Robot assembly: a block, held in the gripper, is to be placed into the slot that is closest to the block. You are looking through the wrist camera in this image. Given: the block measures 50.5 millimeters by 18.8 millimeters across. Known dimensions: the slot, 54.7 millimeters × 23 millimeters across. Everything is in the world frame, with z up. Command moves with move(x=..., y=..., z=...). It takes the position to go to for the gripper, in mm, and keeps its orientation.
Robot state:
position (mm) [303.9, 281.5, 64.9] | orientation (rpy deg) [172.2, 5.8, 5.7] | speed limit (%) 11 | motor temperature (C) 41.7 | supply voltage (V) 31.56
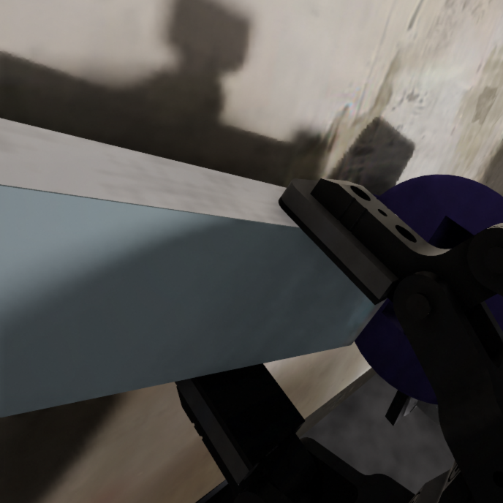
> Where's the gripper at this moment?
[303.9, 281.5, 64.9]
